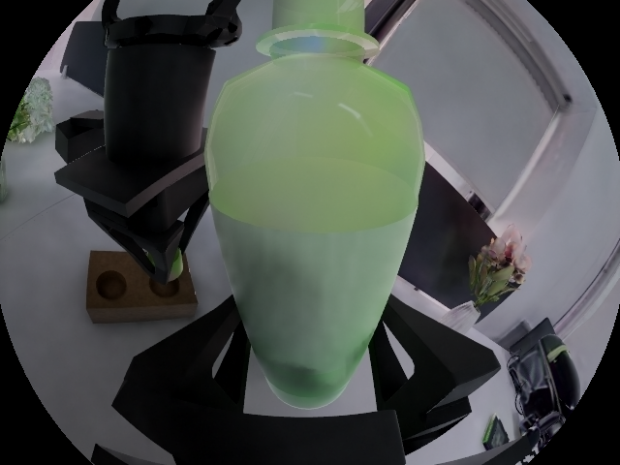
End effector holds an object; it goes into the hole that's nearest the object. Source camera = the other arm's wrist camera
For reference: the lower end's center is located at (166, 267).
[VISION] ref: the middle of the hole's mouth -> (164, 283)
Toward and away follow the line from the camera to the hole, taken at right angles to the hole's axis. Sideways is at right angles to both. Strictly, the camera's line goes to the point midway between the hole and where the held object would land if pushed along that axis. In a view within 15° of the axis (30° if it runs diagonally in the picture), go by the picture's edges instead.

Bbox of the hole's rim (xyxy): [148, 270, 179, 297]
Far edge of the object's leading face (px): (167, 254)
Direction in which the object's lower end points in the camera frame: [-0.33, 0.75, 0.57]
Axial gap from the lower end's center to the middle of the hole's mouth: 28 mm
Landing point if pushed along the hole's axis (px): (163, 286)
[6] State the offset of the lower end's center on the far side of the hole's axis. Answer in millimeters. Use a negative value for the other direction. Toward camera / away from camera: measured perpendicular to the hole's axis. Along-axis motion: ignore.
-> -3
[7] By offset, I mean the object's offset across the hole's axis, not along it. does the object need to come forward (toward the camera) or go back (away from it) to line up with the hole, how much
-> back, 3 mm
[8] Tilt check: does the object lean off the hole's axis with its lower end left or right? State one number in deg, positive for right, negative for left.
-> +13
